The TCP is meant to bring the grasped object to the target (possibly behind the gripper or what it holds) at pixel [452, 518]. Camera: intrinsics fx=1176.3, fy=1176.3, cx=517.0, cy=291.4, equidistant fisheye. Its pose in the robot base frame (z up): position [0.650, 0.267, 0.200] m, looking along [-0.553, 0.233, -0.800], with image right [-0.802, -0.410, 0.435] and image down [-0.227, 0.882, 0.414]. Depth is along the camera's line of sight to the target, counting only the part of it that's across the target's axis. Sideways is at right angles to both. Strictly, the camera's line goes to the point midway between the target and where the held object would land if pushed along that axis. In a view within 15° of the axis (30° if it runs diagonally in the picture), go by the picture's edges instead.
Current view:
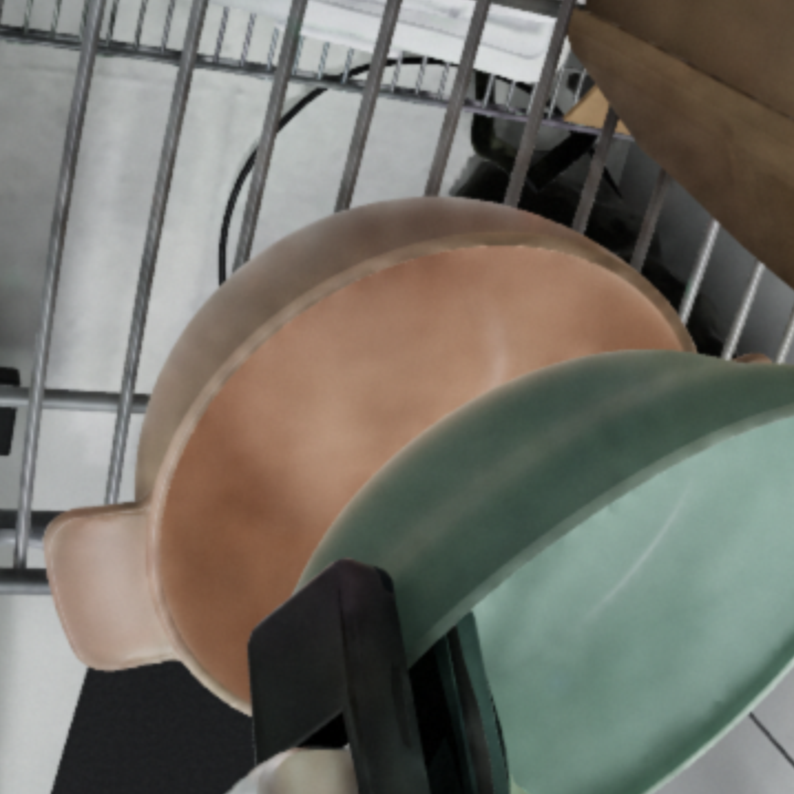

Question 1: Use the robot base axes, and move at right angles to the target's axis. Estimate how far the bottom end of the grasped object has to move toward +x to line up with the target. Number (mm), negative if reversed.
-7.2
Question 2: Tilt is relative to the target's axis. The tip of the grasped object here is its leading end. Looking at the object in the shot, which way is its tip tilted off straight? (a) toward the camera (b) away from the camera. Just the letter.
a
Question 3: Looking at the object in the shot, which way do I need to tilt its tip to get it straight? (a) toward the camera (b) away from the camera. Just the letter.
b
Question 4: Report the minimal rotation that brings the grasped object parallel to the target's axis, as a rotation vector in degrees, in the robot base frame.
[8, 13, 0]
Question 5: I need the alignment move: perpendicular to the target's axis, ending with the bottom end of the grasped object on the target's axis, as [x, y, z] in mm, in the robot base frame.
[-7.2, 11.5, 0.0]
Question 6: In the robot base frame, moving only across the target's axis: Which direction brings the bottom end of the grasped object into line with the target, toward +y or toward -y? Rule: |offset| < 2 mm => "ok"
+y
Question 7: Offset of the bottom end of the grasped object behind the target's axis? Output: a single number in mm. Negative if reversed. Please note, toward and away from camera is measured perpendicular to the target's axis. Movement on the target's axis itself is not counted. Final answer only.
-12.7
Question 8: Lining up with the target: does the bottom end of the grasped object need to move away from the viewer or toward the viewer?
Away
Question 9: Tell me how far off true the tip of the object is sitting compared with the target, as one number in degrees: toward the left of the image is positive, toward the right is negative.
2°
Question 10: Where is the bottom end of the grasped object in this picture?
(496, 533)
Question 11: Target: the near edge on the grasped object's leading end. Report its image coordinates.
(421, 421)
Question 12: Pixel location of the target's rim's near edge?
(302, 310)
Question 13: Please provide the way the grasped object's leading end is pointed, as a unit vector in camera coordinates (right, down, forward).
[-0.55, -0.57, 0.61]
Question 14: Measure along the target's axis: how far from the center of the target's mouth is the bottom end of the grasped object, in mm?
23.3 mm
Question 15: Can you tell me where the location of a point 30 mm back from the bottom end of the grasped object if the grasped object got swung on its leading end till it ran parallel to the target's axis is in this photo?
(578, 642)
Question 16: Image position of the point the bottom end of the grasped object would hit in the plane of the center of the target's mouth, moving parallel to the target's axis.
(444, 463)
